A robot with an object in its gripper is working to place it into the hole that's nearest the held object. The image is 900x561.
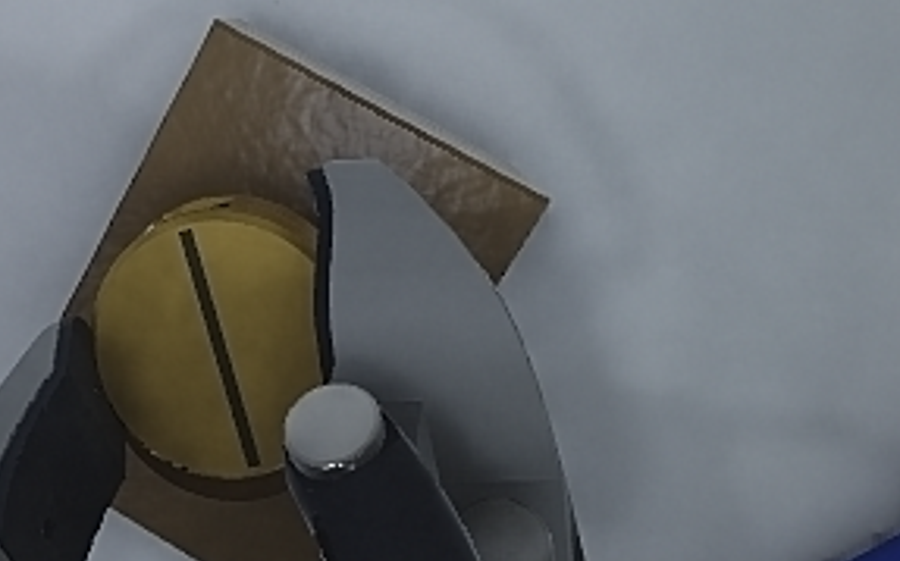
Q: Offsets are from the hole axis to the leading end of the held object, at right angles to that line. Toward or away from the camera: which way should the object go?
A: Away from the camera

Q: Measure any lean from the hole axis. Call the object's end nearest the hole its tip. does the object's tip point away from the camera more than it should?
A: yes

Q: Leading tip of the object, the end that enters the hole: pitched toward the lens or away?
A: Away
